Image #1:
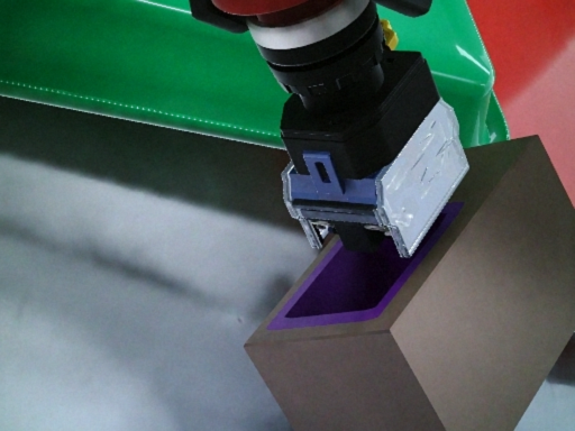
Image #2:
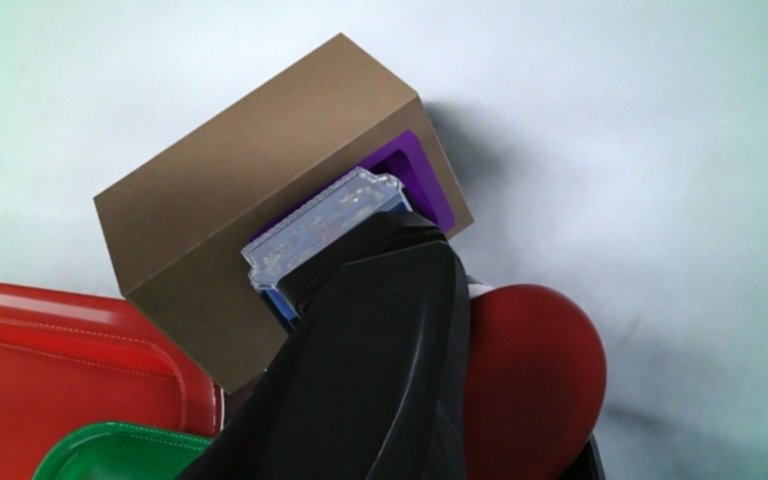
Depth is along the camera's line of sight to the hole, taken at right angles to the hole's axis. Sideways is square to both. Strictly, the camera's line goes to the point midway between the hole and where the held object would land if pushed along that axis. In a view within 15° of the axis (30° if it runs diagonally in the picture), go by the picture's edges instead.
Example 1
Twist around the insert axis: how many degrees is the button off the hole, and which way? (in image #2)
2.3°, clockwise
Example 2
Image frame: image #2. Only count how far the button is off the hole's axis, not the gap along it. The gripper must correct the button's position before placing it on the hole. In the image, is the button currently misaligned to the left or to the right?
To the left
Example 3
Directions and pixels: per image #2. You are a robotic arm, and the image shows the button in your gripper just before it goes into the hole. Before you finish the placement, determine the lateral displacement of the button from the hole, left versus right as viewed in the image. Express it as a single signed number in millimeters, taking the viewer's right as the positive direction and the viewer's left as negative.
-8.8 mm
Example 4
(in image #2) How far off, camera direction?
8.1 mm too close to the camera.
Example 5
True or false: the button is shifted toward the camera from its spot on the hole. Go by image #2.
True
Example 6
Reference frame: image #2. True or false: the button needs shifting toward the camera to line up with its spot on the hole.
False
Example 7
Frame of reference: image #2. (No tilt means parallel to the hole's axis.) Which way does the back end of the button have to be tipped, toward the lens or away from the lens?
Away from the lens
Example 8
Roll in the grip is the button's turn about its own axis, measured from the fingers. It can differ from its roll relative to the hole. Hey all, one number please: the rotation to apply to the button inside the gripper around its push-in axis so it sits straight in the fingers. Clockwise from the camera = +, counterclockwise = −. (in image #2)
-7.2°
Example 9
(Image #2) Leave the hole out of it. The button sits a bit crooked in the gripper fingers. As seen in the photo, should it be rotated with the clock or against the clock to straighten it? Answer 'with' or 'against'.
against
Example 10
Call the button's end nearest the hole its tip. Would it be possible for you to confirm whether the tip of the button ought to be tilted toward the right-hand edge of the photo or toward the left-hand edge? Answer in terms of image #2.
It ought to be tilted toward the right-hand edge.
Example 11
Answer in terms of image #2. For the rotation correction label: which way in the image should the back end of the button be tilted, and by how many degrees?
Left, 6.8°
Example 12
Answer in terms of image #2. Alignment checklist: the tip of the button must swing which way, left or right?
right
